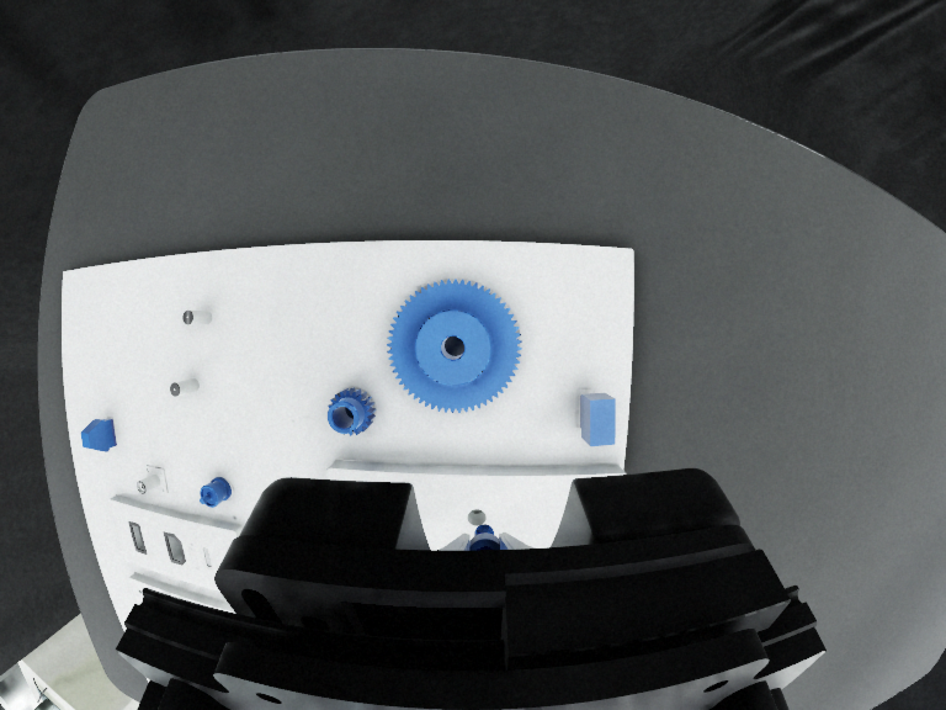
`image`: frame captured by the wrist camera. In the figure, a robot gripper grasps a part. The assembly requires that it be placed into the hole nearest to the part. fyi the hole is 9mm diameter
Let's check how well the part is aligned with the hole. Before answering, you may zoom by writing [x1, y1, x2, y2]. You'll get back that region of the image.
[420, 460, 550, 590]
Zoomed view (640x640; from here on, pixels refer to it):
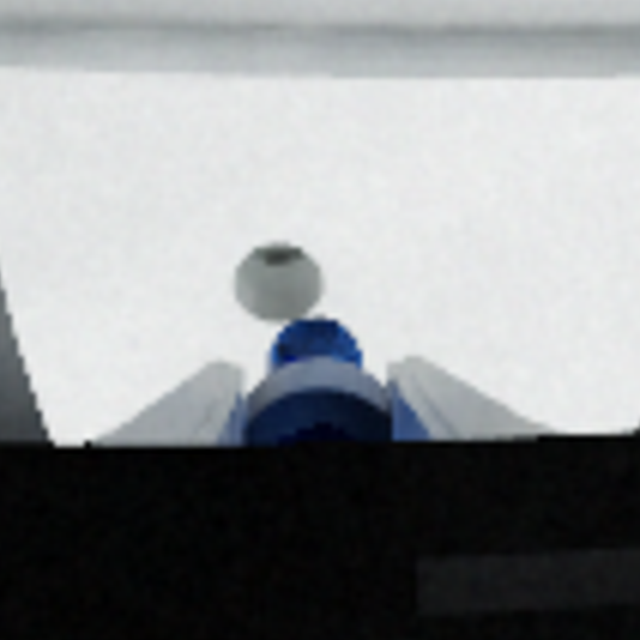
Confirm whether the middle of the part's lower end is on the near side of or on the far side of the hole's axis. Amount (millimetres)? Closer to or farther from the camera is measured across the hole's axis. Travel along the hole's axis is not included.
5.5 mm to the near side
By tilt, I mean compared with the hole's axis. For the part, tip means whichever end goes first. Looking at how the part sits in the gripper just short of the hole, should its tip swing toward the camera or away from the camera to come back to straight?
Its tip should swing 11° toward the camera.
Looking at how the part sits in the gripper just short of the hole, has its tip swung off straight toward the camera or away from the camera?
Its tip has swung 11° away from the camera.
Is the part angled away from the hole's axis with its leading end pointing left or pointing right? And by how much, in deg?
0 degrees
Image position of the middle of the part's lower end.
(314, 358)
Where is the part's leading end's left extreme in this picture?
(266, 359)
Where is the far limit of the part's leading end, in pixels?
(315, 402)
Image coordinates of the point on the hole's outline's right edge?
(323, 283)
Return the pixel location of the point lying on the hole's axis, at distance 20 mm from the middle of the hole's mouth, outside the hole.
(278, 377)
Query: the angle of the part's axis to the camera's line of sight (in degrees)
17
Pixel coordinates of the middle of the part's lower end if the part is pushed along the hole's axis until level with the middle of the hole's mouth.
(309, 235)
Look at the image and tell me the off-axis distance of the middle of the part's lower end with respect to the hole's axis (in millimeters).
6.3
